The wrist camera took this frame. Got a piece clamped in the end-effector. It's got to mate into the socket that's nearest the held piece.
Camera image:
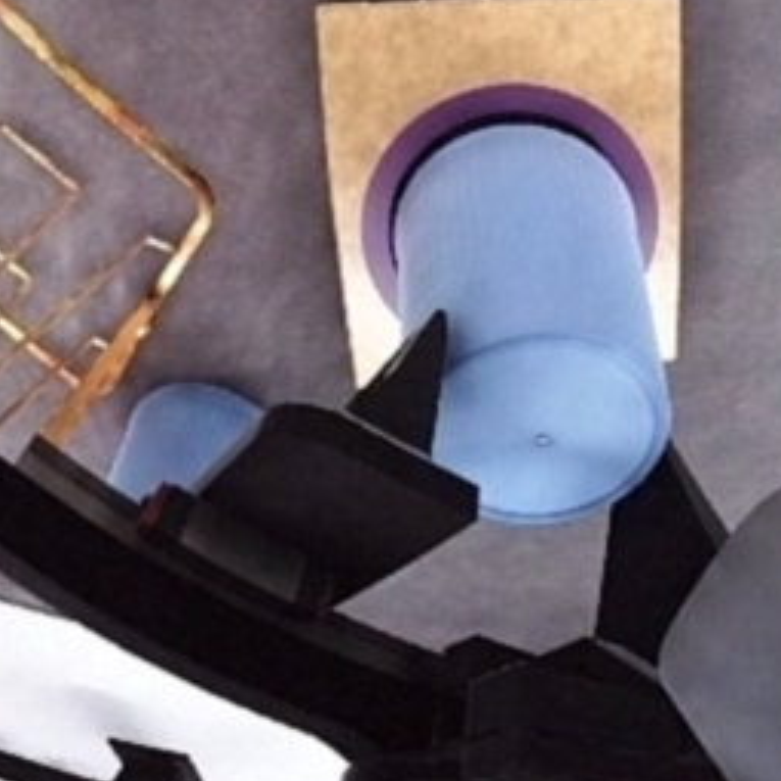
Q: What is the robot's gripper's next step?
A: Tilt the piece's tail end 4° right and 3° towards the camera, pivoting on its leading end. Then guide it straight in.

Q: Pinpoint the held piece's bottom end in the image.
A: (515, 239)

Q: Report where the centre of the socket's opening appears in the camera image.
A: (512, 233)

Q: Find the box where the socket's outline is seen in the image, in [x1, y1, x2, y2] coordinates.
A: [388, 111, 633, 341]

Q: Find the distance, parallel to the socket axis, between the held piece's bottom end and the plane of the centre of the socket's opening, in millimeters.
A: Unclear at this size: roughly 0 to 18 mm. A closer look would help.

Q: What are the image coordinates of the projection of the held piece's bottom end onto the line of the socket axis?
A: (513, 237)

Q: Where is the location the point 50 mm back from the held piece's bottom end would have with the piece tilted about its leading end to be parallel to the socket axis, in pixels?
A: (535, 300)

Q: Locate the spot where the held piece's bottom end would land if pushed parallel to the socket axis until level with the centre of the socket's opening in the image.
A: (514, 235)
